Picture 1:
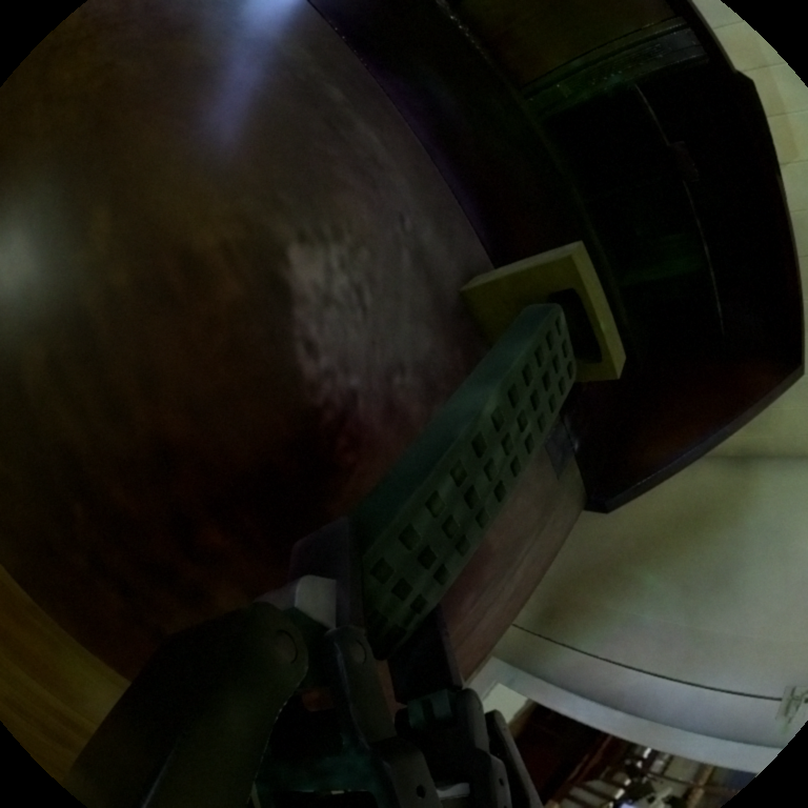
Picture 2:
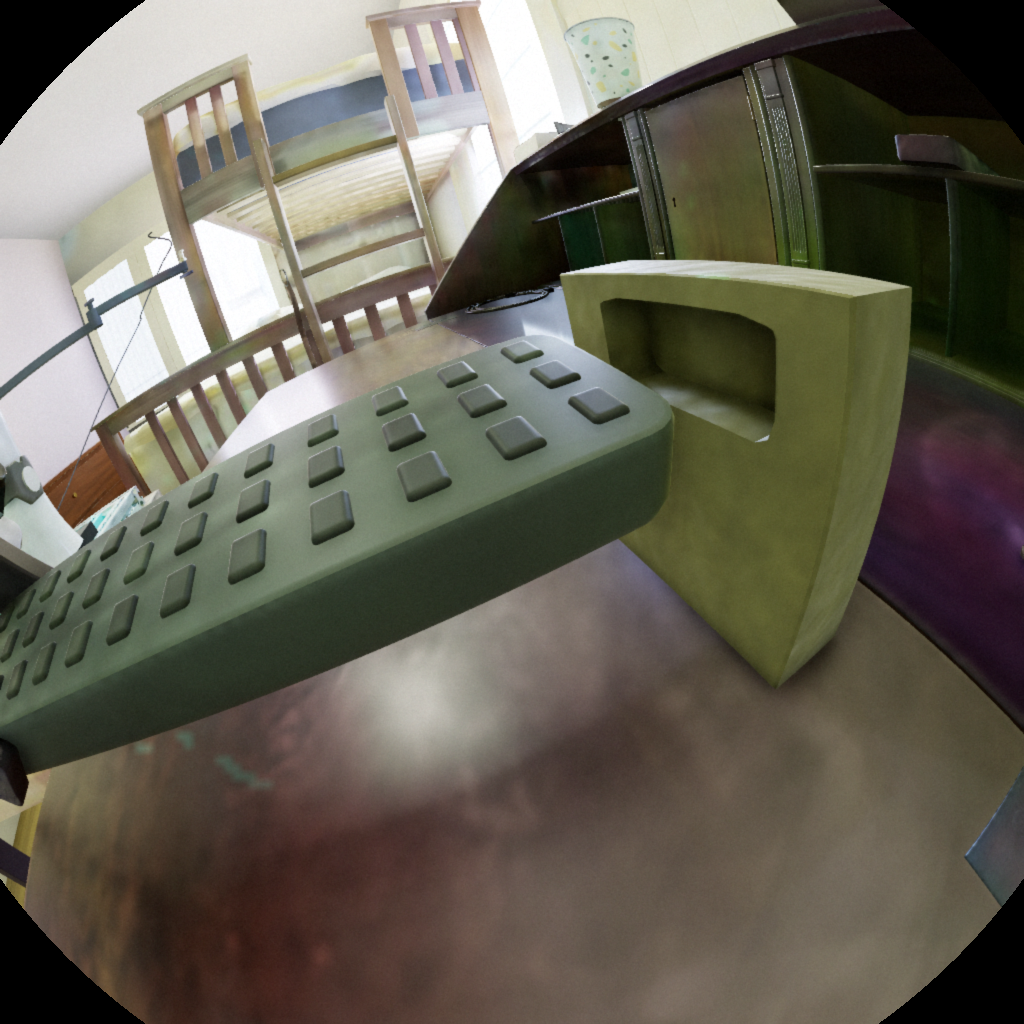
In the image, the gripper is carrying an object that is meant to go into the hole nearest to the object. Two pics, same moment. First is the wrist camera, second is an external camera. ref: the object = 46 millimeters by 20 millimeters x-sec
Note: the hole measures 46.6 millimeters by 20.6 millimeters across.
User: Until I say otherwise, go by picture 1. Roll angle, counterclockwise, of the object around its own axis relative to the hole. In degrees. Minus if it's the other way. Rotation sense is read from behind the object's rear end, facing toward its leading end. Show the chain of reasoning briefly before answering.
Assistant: Across its leading end, its midline runs from (540, 337) to (570, 337)
Matched to the hole, that would run from (541, 340) to (570, 335)
So it's rolled about 9° clockwise
Answer: -9
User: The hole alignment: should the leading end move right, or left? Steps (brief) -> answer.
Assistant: Leading end at (555, 337), hole at (574, 329)
Gap along the axis ≈ 13.5 mm
Pushed straight in, it lands at (563, 324)
Its miss has a component of 12.3 px left
Scale that way ≈ 1.82 px/mm
Offset = 12.3 / 1.82 = 6.8 mm
Answer: Right
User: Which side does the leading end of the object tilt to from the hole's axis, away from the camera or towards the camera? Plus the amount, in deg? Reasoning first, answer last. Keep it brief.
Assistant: If it were straight, the object would be seen about 39° from end-on
It's seen about 39° from end-on
Its rear end leans 39 - 39 = 0°
Answer: 0°
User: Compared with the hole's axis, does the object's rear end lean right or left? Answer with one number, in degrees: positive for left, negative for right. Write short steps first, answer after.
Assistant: Leading end at (555, 337)
50 mm back along its center line: (516, 399)
If it were straight, that would be at (517, 399)
The difference has a component of 0.7 px left
At about 2.3 px/mm, that's 0.7 / 2.3 = 0.3 mm
Its rear end leans asin(0.3 / 50) = 0° that way
Answer: 0
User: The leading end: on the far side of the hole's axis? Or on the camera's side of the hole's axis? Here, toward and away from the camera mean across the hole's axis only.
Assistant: Far side
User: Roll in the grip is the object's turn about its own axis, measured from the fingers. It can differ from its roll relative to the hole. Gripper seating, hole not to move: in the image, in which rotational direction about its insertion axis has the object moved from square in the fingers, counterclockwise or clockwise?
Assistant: Clockwise
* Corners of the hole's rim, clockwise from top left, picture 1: (542, 295), (575, 287), (604, 362), (573, 365)
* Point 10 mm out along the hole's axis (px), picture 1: (569, 338)
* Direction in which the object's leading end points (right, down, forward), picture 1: [0.61, -0.65, 0.46]
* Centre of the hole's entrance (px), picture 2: (674, 357)
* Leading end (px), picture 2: (608, 402)
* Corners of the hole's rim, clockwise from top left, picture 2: (598, 296), (775, 321), (772, 451), (612, 382)
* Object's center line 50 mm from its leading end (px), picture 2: (343, 511)
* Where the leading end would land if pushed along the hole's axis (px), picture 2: (664, 382)
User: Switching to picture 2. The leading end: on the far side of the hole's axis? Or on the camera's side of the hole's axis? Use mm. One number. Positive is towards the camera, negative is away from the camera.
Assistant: -5.8
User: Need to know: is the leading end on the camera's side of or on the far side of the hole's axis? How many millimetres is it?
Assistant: Far side, 5.8 mm
